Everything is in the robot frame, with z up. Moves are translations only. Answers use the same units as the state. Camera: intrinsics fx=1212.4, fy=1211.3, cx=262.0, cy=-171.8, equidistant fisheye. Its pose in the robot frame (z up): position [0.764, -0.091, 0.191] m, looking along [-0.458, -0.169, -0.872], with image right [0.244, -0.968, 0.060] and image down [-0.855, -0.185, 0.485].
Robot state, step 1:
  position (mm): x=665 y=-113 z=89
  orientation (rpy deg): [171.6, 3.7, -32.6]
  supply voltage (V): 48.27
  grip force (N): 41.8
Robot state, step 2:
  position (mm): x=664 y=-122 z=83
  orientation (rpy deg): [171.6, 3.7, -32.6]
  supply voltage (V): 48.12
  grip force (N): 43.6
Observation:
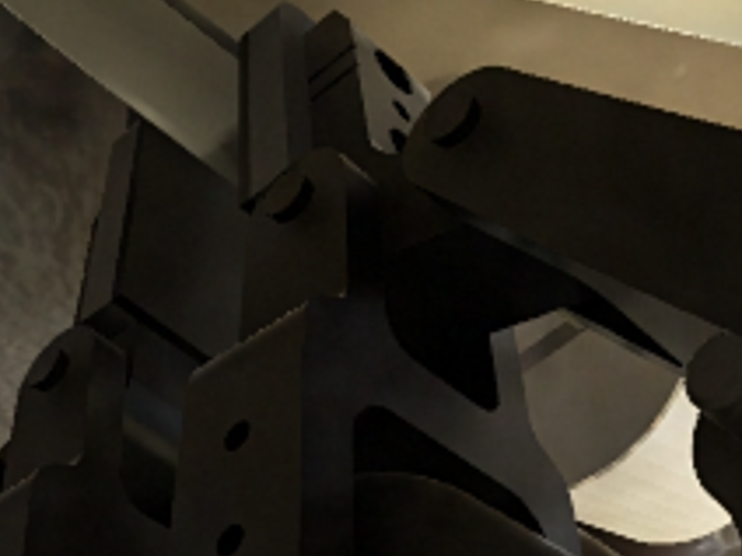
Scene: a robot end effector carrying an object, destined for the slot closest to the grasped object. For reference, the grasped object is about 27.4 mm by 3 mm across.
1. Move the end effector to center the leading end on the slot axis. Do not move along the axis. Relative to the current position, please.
x=-1 y=0 z=-4

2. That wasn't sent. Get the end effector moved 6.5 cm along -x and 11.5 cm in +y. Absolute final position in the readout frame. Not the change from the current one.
x=599 y=-7 z=83
